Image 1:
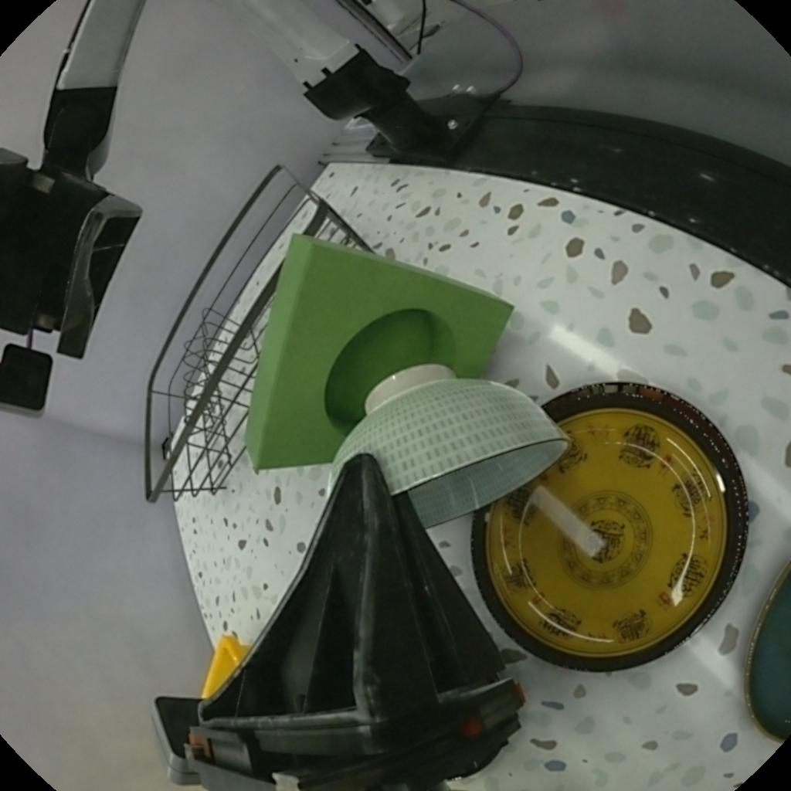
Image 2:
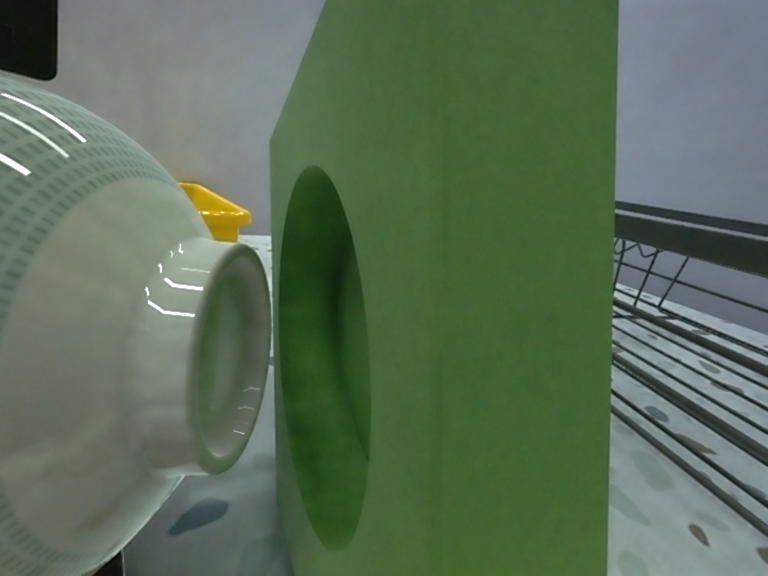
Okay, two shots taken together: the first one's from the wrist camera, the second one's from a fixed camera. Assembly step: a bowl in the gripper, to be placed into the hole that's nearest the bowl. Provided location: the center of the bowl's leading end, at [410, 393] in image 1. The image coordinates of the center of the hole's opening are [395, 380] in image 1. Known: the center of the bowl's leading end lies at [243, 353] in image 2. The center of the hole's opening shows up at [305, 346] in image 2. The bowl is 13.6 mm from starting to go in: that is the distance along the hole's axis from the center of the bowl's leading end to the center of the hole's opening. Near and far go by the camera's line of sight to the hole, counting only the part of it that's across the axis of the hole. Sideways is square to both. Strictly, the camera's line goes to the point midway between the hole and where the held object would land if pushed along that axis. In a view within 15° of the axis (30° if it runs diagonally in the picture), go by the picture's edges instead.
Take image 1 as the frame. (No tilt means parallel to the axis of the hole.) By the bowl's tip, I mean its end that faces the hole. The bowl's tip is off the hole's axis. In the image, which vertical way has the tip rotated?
Up

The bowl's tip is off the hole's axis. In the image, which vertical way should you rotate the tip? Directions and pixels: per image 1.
Down
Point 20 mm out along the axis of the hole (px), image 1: [417, 401]
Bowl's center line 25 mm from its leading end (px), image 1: [428, 437]
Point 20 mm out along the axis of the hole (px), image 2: [210, 355]
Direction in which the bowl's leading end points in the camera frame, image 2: [1.00, 0.05, 0.04]
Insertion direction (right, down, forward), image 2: [0.91, -0.02, 0.41]
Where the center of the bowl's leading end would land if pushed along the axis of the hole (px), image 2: [305, 347]
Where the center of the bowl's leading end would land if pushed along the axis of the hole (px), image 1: [396, 379]
